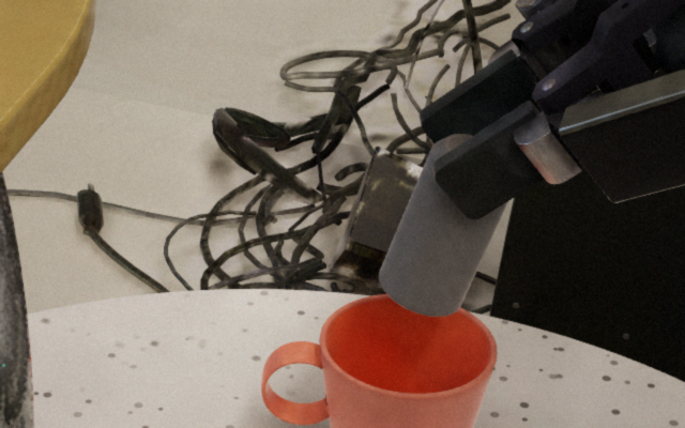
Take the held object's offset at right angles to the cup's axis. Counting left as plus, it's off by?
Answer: -1 mm
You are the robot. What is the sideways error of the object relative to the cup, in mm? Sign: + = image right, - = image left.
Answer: +1 mm
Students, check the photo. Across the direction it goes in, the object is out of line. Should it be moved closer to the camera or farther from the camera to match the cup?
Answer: Farther
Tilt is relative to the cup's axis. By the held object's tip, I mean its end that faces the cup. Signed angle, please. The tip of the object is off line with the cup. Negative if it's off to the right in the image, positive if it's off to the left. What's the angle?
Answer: 15°
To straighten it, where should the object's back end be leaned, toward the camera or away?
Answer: It should be leaned toward the camera.
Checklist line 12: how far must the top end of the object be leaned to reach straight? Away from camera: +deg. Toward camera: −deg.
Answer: -2°
